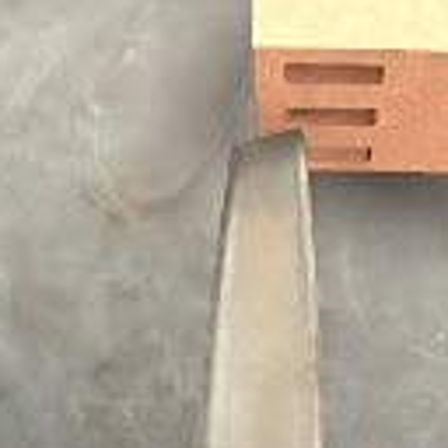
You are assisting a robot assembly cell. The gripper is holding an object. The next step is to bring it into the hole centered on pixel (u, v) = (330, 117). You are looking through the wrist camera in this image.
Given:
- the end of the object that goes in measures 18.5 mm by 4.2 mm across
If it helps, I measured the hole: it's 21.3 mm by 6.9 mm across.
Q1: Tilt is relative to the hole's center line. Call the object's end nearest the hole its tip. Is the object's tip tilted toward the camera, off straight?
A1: No.
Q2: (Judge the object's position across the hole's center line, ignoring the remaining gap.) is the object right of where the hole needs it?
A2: no
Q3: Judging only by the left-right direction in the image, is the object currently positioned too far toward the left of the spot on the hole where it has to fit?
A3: Yes
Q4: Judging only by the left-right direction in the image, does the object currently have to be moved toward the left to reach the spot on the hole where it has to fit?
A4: No
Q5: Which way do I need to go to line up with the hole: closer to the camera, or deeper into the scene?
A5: Deeper into the scene.
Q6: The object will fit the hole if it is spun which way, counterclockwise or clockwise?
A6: clockwise
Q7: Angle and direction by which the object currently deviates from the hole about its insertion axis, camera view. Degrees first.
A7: 20.1° counterclockwise
